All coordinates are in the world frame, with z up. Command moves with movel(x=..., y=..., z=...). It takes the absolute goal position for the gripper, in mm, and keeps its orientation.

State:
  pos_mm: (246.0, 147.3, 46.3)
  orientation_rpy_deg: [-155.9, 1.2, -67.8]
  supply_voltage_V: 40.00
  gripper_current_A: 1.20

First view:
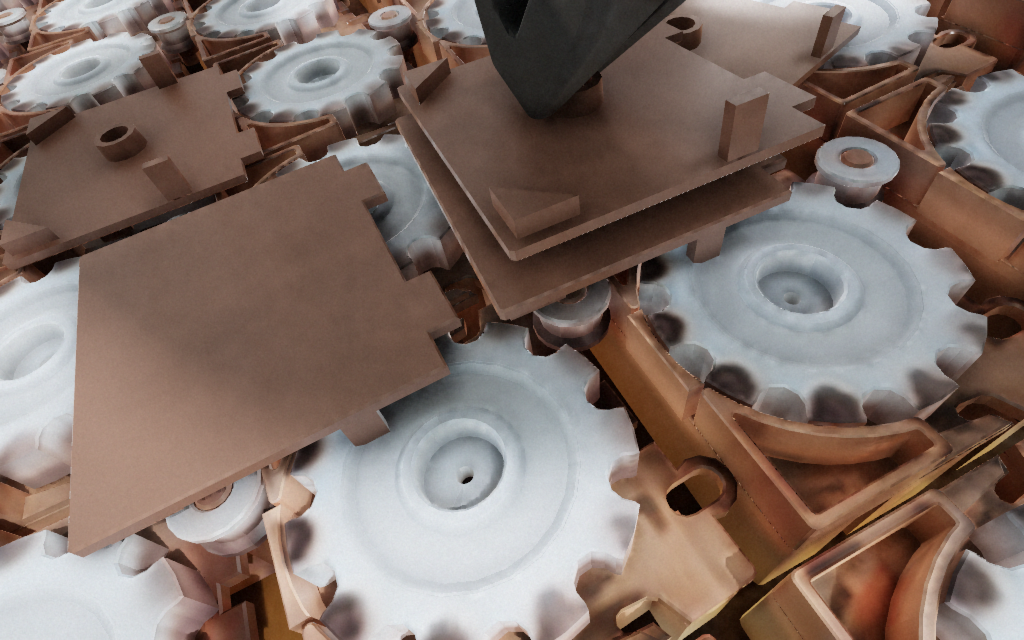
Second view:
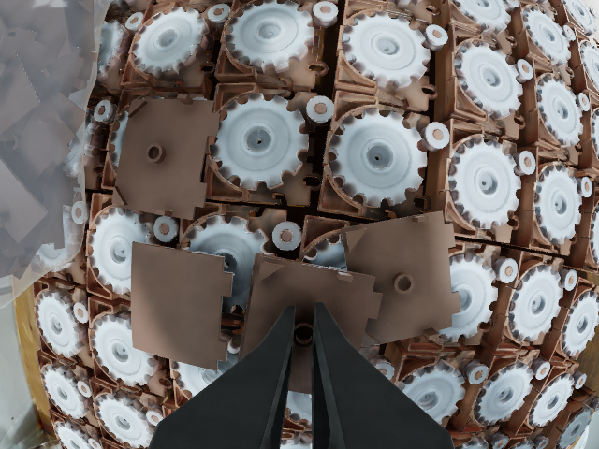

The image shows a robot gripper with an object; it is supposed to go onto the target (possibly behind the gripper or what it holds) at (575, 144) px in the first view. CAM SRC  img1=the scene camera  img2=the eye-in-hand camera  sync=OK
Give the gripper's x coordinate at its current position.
246.0 mm
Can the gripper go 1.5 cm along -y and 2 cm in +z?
movel(x=246.0, y=132.3, z=66.3)
